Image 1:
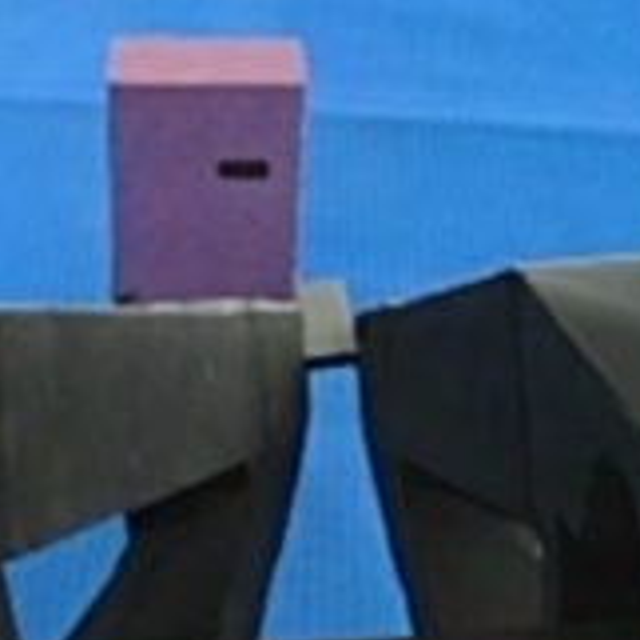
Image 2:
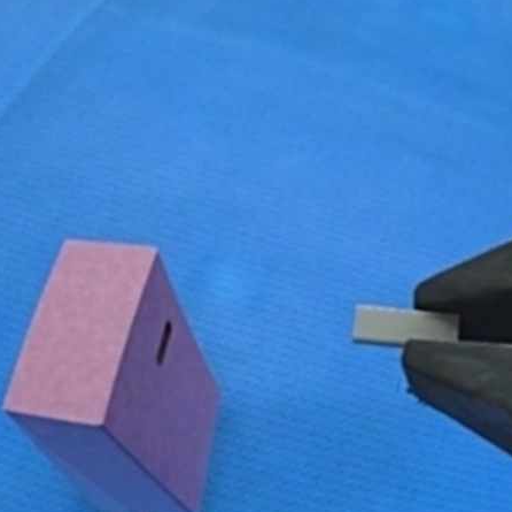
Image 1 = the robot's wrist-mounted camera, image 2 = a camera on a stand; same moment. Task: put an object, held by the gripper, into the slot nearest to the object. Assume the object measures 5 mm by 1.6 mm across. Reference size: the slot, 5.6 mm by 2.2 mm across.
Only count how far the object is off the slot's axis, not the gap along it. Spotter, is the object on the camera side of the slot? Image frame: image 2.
No
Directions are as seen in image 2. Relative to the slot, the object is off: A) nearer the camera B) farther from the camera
B
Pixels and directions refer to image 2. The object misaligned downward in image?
No
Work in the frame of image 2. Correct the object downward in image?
Yes
